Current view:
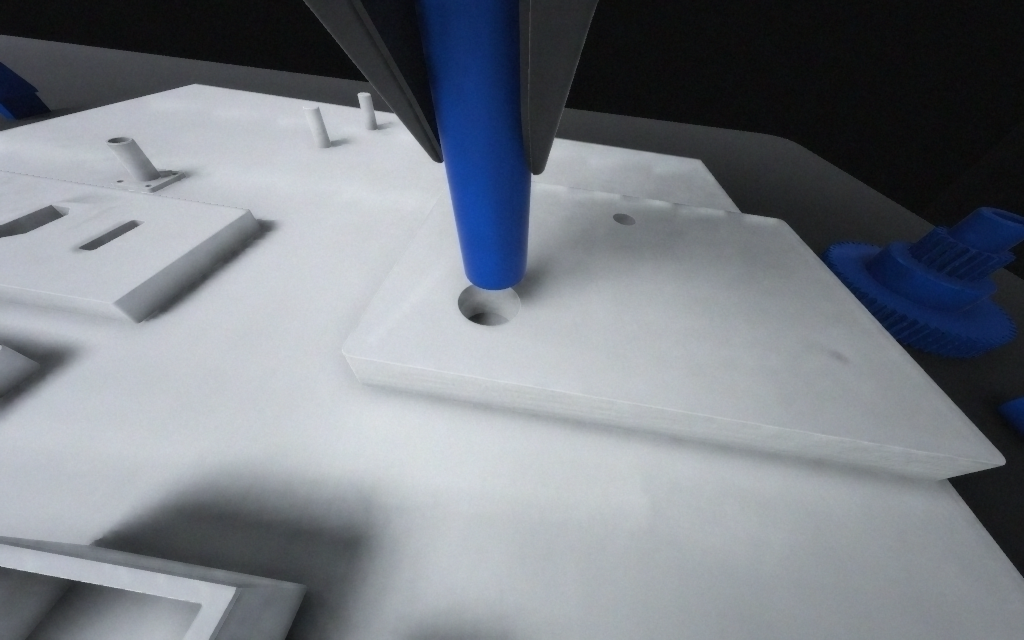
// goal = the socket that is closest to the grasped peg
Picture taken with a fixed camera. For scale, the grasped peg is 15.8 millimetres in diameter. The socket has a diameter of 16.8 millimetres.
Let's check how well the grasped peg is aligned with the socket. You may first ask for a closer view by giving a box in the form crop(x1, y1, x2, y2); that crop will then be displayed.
crop(260, 0, 790, 530)
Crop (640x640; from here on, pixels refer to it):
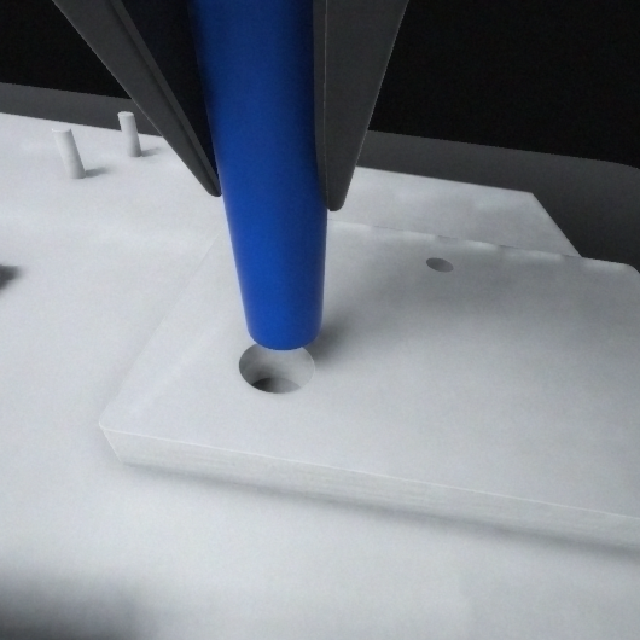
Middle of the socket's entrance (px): (277, 364)
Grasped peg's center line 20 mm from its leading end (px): (278, 236)
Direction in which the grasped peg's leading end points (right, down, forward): [0.00, 0.58, 0.81]
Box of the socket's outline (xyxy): [239, 339, 314, 392]
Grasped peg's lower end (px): (284, 324)
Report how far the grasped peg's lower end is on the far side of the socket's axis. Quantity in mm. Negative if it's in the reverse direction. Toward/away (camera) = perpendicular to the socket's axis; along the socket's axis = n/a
1.6
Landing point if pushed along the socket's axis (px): (282, 359)
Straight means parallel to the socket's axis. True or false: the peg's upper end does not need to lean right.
false
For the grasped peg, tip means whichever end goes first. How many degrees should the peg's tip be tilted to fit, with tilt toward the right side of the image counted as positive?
-6°
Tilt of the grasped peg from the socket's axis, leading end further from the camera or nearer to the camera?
Further
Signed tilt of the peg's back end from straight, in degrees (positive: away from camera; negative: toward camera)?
-6°
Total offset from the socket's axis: 1.9 mm
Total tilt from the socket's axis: 8°
